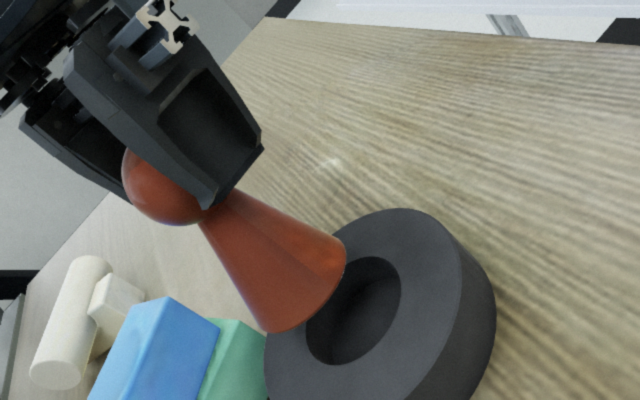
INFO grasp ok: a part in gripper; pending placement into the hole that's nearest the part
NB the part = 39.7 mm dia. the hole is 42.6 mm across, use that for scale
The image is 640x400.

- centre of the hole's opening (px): (350, 307)
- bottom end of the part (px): (301, 284)
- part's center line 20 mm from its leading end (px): (262, 248)
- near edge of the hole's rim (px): (385, 333)
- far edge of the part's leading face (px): (281, 268)
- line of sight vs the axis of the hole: 50°
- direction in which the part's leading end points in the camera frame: [0.63, 0.66, 0.42]
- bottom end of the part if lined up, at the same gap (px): (313, 278)
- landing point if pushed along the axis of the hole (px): (339, 313)
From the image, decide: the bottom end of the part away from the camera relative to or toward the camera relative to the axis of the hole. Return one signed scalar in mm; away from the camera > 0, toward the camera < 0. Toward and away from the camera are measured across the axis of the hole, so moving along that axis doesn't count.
3.3
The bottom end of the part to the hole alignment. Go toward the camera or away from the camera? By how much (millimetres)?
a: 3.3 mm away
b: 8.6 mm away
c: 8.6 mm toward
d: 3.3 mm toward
d
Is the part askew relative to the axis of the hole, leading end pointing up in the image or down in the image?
down
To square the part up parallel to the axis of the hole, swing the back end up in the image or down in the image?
down
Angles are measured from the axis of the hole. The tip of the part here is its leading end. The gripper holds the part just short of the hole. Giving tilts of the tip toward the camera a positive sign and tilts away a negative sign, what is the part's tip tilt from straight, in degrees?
+5°
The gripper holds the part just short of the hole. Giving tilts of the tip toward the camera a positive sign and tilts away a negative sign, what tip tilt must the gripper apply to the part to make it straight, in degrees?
-5°
